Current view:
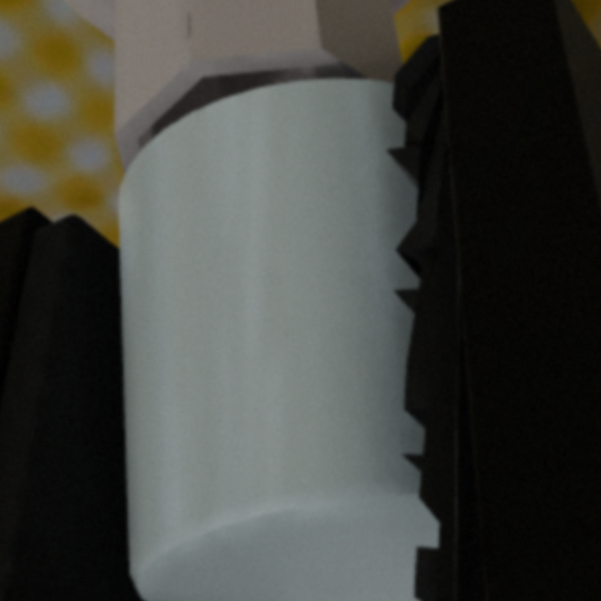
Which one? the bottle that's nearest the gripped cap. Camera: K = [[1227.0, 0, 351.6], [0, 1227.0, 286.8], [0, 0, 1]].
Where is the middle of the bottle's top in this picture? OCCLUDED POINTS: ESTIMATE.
[267, 161]

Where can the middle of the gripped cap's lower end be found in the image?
[313, 195]

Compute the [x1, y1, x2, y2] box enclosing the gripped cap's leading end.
[120, 74, 502, 288]

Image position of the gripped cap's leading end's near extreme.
[304, 74]

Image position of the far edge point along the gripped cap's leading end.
[320, 287]

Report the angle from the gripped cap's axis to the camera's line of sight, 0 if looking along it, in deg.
57

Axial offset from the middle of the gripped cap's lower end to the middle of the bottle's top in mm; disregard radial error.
1.9 mm

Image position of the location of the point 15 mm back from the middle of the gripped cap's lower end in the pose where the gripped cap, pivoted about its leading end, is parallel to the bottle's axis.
[335, 383]

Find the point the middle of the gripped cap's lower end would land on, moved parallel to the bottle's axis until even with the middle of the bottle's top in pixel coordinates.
[311, 174]

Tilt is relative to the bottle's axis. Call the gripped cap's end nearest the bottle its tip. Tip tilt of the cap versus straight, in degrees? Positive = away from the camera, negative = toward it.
-8°

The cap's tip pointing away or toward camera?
toward

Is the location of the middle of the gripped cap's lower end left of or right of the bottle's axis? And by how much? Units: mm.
2.8 mm right

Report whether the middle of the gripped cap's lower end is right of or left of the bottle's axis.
Right

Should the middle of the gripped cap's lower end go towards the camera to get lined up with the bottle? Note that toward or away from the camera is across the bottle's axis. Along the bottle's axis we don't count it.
Yes

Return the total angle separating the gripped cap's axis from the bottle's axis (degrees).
8
